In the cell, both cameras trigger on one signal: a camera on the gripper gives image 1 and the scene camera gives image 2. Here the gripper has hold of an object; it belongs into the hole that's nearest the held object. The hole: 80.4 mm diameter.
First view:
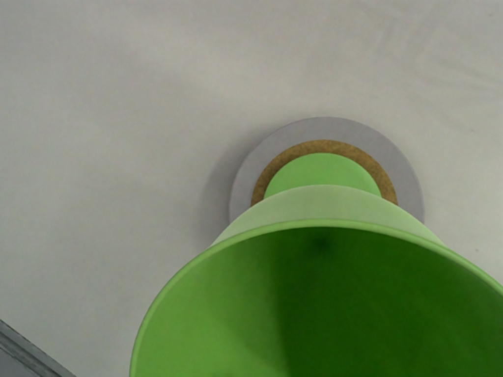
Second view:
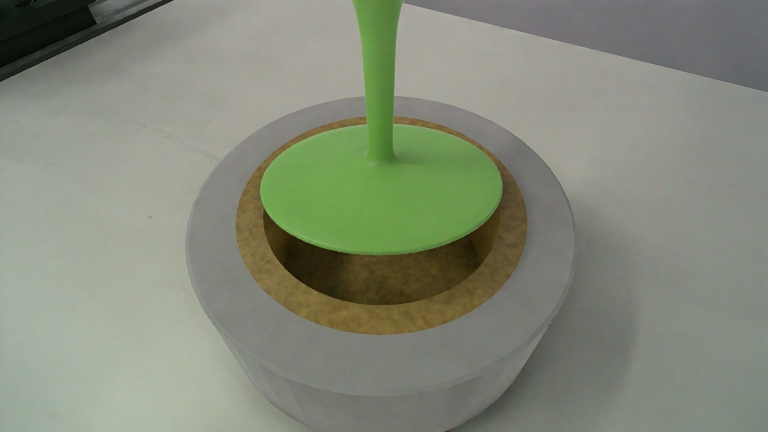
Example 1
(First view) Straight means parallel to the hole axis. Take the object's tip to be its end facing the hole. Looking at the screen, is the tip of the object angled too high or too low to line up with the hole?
Too high
